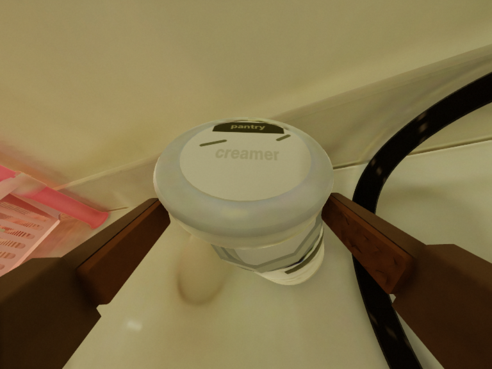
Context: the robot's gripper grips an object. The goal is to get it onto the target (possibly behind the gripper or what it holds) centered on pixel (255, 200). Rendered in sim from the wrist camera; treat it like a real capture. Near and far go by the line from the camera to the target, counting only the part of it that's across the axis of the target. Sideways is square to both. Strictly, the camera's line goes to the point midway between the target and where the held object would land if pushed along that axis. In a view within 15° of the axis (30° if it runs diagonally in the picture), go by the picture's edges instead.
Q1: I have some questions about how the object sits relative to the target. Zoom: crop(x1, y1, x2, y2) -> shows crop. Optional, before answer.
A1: crop(120, 20, 400, 300)
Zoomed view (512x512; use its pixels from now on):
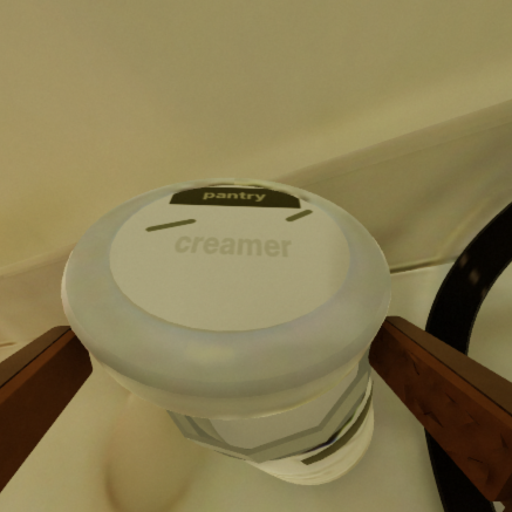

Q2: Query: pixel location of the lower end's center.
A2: (229, 282)

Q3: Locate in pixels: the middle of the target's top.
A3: (247, 330)

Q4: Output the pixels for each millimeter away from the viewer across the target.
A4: 2.1

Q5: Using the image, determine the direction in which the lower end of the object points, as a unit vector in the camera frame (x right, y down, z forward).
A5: [0.01, 0.67, 0.75]

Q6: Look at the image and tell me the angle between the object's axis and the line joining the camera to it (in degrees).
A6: 46

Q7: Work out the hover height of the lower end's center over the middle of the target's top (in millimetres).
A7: 20.7

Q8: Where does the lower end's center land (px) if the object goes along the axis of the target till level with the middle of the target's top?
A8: (248, 317)

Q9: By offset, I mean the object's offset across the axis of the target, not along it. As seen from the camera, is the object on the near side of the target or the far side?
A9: far

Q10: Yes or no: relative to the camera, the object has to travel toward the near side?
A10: Yes

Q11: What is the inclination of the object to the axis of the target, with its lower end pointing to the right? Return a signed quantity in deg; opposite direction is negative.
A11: -19

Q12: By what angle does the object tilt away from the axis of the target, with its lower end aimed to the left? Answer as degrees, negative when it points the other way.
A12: 19
